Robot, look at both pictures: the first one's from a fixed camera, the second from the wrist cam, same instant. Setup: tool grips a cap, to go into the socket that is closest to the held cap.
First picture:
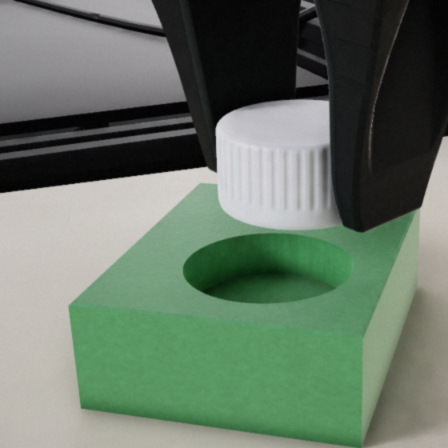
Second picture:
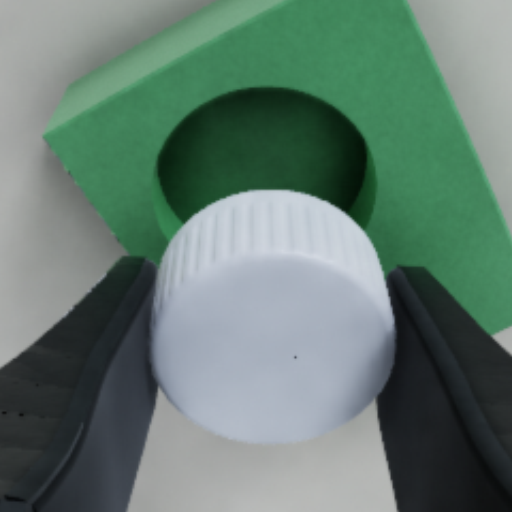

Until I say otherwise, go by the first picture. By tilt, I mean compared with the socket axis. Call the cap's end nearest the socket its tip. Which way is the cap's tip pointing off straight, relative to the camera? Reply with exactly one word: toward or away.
away
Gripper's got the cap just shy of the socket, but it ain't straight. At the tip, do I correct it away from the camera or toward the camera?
Toward
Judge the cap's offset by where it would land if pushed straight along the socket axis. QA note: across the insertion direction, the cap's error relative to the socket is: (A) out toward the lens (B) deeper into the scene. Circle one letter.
B
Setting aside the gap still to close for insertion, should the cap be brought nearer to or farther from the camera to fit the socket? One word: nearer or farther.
nearer
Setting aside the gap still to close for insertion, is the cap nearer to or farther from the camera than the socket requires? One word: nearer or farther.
farther
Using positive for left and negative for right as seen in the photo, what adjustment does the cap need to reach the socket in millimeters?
+7 mm
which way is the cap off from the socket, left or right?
right
